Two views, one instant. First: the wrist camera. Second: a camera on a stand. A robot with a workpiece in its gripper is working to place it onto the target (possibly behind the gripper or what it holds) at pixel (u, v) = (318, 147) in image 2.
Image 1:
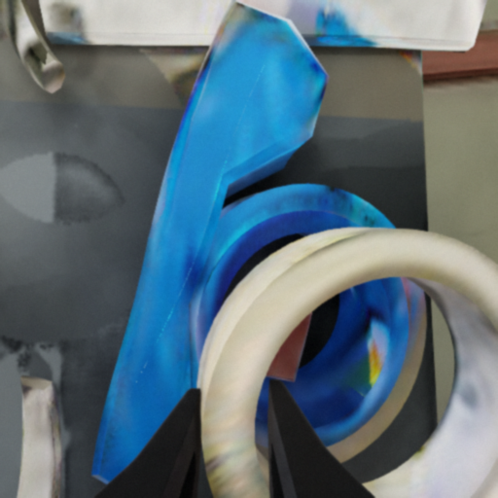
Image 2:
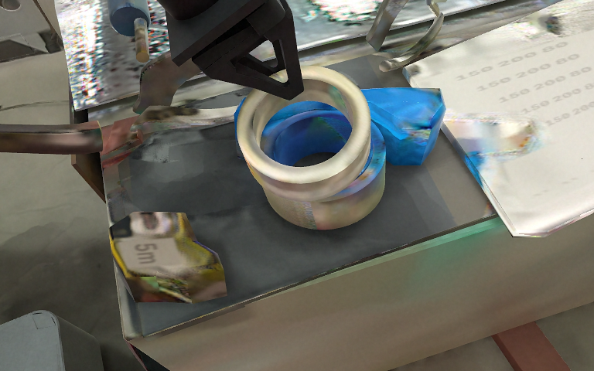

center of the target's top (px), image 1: (305, 330)
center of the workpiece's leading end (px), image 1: (353, 378)
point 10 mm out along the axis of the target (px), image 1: (314, 335)
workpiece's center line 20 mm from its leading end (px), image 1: (389, 407)
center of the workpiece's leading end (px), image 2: (306, 141)
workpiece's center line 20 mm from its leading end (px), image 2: (303, 126)
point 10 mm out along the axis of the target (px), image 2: (317, 139)
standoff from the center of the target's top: 23.5 mm
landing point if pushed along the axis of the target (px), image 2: (308, 159)
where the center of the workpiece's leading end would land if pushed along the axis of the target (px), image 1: (328, 359)
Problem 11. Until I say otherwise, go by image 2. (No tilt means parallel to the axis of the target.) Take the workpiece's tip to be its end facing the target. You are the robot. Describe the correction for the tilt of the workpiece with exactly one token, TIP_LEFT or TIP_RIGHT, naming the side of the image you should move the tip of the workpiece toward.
TIP_LEFT
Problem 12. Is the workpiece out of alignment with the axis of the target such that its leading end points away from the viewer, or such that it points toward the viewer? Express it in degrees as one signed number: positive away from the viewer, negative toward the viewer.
+6
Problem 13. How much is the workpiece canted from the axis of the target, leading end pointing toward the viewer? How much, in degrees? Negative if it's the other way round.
-6
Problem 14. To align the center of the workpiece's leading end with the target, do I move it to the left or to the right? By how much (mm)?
right, 8.8 mm
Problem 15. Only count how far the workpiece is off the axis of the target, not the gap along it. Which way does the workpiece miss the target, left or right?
left
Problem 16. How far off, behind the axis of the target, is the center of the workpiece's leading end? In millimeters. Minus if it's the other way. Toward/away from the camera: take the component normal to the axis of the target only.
-11.1
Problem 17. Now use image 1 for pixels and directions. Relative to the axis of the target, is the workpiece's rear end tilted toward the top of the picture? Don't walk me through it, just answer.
no
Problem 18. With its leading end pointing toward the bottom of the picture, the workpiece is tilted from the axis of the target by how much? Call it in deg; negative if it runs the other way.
-5
